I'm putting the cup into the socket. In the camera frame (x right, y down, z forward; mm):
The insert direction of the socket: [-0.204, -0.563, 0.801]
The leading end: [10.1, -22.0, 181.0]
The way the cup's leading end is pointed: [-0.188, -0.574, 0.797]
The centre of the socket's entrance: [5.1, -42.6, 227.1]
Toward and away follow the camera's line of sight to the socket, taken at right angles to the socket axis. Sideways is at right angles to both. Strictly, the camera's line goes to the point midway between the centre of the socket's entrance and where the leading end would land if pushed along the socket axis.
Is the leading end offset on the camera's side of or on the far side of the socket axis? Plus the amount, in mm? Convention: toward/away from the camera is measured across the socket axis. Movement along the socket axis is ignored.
Camera's side, 11.0 mm
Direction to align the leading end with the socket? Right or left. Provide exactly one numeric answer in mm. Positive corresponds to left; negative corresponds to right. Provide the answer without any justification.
-0.4
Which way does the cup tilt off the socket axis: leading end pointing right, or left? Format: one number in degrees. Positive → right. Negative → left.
1
